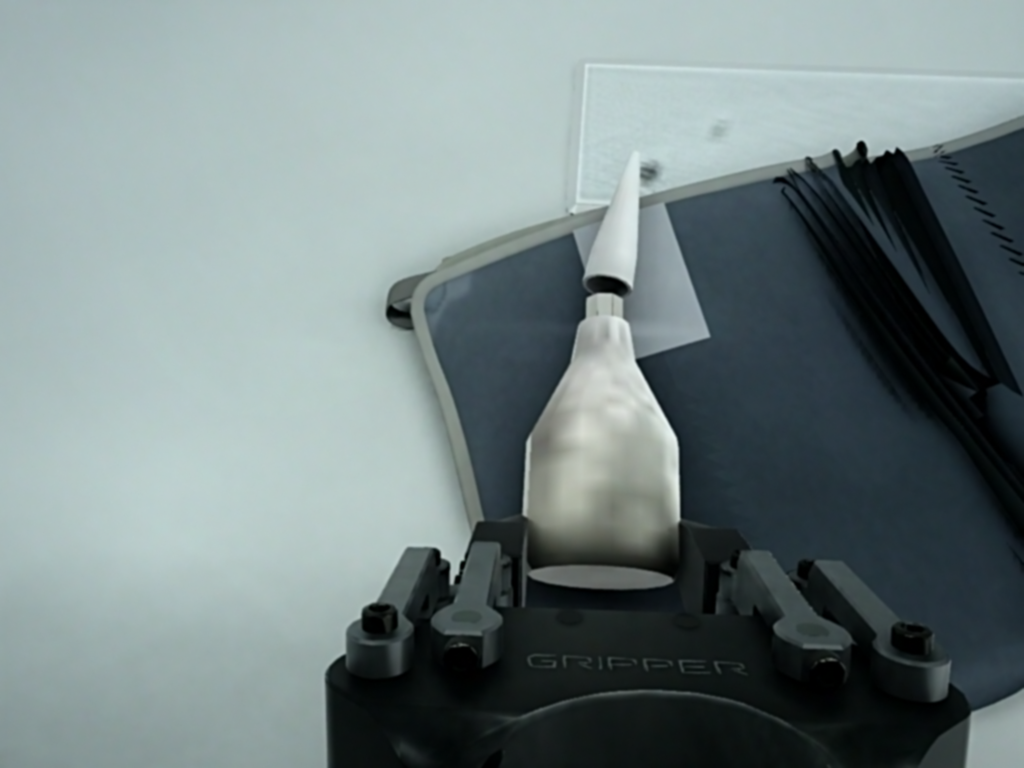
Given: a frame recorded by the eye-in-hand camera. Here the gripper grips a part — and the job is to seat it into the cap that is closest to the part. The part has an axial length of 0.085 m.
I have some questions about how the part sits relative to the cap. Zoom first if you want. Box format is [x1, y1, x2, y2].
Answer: [510, 220, 680, 390]
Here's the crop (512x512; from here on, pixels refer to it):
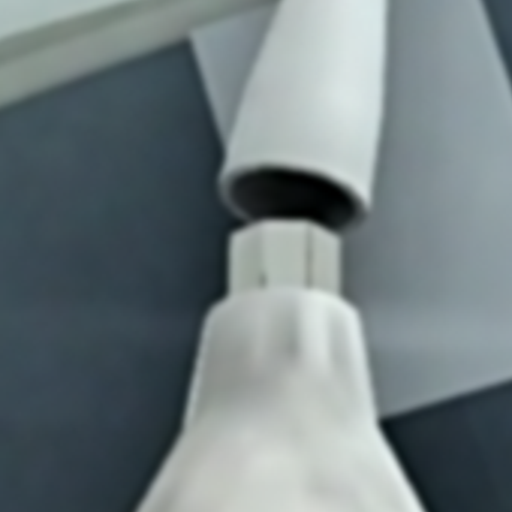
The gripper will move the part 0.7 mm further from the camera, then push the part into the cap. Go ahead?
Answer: Not yet. That move goes the wrong way. Swing the part's rear end 10° to the left and 2° further from the camera, pivoting on its leading end. Shift the part 0.7 mm nearer to the camera. Then push it straight in.
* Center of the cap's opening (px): (292, 201)
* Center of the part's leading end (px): (284, 246)
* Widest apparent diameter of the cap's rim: 128 px
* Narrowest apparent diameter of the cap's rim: 60 px
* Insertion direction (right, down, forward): [0.23, -0.92, 0.33]
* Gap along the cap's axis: 5.0 mm
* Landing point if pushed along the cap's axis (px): (293, 204)
